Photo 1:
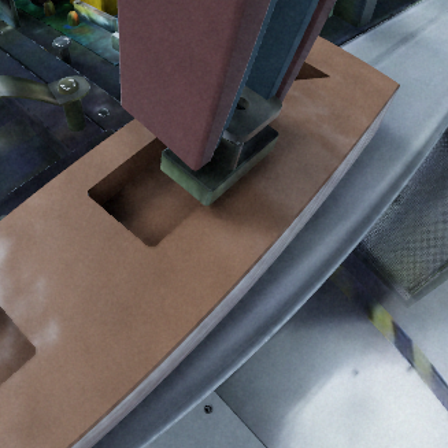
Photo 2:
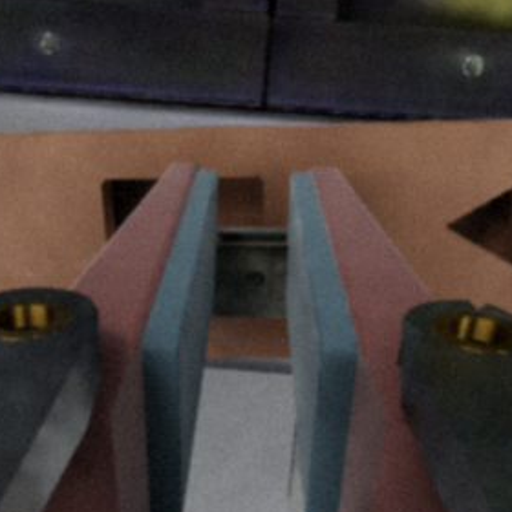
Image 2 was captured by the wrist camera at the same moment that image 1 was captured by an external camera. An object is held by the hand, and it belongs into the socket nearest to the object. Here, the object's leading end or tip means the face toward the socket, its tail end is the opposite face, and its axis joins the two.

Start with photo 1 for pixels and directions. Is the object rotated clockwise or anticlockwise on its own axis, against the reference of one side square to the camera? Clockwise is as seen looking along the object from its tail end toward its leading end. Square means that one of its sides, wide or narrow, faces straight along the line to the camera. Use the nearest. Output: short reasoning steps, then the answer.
Across its leading end, its midline runs from x=196, y=139 to x=243, y=175
Square to the camera, that would run from x=190, y=148 to x=249, y=165
So it's rolled about 29° clockwise
=> clockwise

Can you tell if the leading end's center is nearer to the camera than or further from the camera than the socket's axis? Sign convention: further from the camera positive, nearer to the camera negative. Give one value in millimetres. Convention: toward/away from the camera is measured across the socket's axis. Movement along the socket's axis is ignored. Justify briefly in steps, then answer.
Leading end at x=219, y=156, socket at x=167, y=176
Gap along the axis ≈ 2.4 mm
Pushed straight in, it lands at x=218, y=164
Its miss has a component of 18.5 px further from the camera
Scale that way ≈ 3.65 px/mm
Offset = 18.5 / 3.65 = 5.1 mm
=> 5.1

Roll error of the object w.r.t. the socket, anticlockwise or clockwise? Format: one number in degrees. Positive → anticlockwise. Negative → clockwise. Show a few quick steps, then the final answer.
Across its leading end, its midline runs from x=196, y=139 to x=243, y=175
Matched to the socket, that would run from x=196, y=140 to x=244, y=174
So it's rolled about 2° clockwise
=> -2

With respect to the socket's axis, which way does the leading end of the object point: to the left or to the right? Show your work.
Leading end at x=219, y=156
10 mm back along its center line: x=228, y=123
If it were straight, that would be at x=225, y=122
The difference has a component of 2.4 px to the right
At about 5.28 px/mm, that's 2.4 / 5.28 = 0.5 mm
Its tail end leans asin(0.5 / 10) = 3° that way, so its leading end points to the left
=> left
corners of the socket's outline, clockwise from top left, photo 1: x=84, y=192, x=179, y=119, x=245, y=163, x=151, y=249
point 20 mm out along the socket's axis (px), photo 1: x=169, y=103
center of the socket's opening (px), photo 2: x=184, y=230
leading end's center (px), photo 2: x=239, y=262
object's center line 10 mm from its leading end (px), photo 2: x=238, y=277
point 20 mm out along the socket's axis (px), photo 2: x=169, y=252
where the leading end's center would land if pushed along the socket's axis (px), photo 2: x=239, y=259
